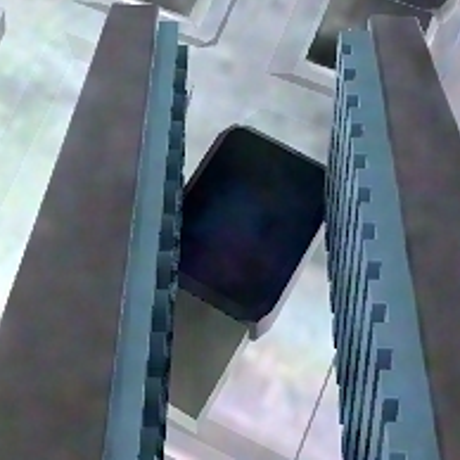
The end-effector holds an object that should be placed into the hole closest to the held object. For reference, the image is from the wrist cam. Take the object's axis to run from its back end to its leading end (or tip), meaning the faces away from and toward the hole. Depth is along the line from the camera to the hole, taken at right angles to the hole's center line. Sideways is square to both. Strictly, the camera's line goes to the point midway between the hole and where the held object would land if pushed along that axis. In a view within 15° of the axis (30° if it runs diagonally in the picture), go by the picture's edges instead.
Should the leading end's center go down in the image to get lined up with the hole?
No

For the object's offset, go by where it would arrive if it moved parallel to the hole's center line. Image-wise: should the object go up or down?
Up

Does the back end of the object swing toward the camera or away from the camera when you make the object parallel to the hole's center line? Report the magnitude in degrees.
Away, 7.6°

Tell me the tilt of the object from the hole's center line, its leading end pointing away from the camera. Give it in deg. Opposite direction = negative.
7.6

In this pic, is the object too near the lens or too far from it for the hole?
Too far

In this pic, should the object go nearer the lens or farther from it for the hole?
Nearer

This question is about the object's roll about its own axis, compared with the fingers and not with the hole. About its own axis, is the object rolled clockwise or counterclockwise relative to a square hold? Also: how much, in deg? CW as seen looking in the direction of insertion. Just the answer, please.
Clockwise, 28.5°

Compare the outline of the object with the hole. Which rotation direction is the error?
Clockwise

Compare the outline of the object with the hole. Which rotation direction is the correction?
Counterclockwise

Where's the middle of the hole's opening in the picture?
x=268, y=282

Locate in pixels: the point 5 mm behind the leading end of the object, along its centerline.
x=219, y=262

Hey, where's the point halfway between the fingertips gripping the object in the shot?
x=258, y=130

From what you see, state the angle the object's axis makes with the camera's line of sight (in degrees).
21.6°

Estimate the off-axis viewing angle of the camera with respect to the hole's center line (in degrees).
15.4°

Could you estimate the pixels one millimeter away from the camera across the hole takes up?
9.0

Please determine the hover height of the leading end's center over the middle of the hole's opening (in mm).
5.3 mm

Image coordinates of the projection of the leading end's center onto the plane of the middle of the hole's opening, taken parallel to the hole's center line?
x=232, y=288

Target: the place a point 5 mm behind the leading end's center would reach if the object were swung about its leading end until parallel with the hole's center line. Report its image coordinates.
x=205, y=275

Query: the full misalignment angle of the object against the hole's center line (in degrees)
21.2°
